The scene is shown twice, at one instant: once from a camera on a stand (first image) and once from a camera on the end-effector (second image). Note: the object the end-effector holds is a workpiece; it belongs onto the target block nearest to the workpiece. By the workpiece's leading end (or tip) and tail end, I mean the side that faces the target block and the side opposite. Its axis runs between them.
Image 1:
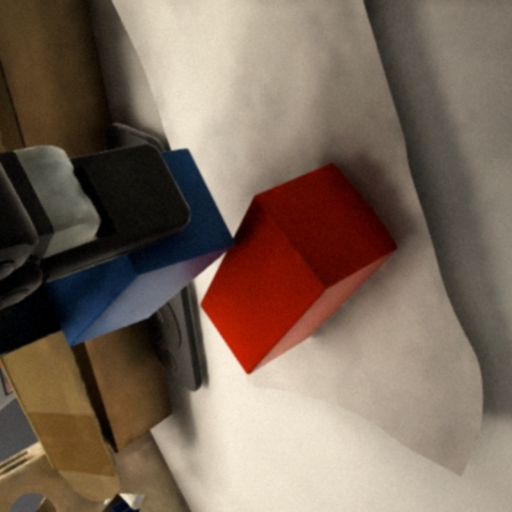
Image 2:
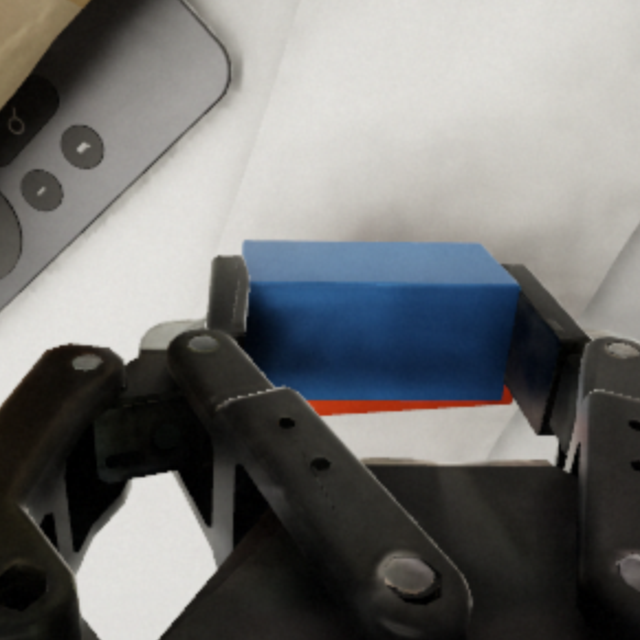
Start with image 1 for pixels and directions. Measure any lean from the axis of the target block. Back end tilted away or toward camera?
toward
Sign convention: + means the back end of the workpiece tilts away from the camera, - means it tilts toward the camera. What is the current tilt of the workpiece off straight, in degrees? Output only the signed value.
-8
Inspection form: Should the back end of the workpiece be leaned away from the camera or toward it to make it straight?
The back end should be leaned 8° away from the camera.
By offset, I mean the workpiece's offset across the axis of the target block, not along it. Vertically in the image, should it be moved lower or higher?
Lower
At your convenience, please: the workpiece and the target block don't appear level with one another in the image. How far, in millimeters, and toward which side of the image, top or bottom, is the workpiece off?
Toward the top, 24 mm
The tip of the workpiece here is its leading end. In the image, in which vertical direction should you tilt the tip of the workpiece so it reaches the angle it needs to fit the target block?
Up
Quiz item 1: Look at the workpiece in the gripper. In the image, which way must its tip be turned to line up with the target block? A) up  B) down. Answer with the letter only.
A
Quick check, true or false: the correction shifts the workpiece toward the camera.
True
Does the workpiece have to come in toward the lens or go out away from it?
in
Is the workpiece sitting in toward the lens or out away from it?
out
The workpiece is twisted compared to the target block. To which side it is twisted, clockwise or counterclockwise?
Clockwise
